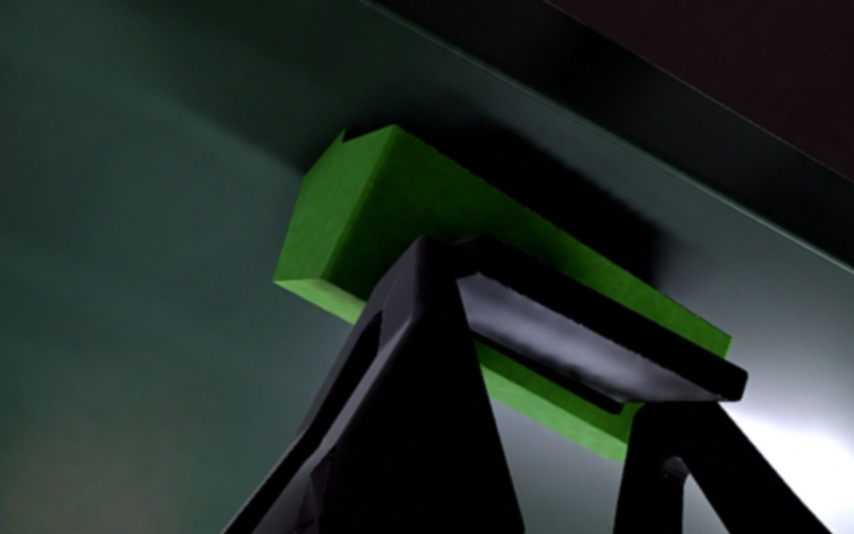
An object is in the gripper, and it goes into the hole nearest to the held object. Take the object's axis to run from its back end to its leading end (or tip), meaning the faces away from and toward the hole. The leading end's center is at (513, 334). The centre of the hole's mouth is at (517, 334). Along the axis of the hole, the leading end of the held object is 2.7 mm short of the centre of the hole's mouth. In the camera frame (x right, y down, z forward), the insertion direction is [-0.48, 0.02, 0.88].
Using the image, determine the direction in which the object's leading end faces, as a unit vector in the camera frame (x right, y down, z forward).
[-0.46, 0.10, 0.88]
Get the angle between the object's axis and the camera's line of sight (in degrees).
29
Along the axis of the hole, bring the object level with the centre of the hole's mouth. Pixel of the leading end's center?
(506, 334)
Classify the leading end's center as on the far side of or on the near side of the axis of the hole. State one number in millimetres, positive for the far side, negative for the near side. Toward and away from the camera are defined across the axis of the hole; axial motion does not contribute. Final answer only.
-2.2
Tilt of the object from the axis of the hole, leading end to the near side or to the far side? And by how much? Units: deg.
1° to the far side
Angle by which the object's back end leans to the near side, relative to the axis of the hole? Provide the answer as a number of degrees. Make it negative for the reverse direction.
1
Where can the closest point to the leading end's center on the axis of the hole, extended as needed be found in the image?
(524, 335)
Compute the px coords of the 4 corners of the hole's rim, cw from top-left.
(403, 241), (636, 376), (619, 418), (382, 287)
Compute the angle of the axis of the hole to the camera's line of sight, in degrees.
30
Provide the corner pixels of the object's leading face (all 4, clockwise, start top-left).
(395, 258), (631, 376), (622, 404), (382, 288)
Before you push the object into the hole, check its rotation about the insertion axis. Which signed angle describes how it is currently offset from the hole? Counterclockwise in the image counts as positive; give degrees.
+2°
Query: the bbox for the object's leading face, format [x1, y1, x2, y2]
[382, 258, 631, 404]
